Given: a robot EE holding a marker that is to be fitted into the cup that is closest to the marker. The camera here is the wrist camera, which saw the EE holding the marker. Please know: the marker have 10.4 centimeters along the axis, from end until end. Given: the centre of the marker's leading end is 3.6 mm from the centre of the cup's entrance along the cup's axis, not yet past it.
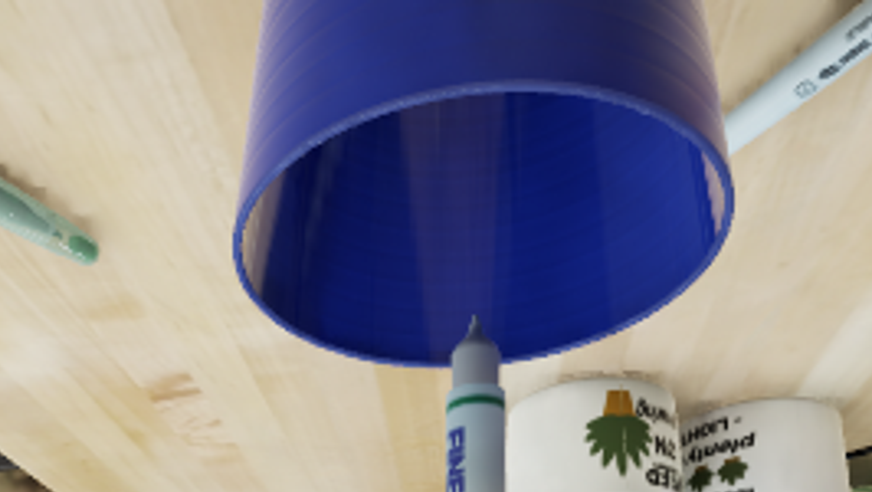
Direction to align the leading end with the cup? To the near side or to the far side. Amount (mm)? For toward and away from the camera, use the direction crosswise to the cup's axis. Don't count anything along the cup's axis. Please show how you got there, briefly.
Leading end at (475, 315), cup at (471, 261)
Gap along the axis ≈ 3.6 mm
Pushed straight in, it lands at (475, 296)
Its miss has a component of 35.3 px to the far side
Scale that way ≈ 3.04 px/mm
Offset = 35.3 / 3.04 = 11.6 mm
So: Near side, 11.6 mm
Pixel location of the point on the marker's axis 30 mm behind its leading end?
(476, 476)
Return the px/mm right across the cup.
6.0
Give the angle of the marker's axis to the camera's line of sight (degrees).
62°
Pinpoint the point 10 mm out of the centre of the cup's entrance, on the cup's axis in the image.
(472, 317)
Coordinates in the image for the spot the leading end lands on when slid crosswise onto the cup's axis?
(472, 281)
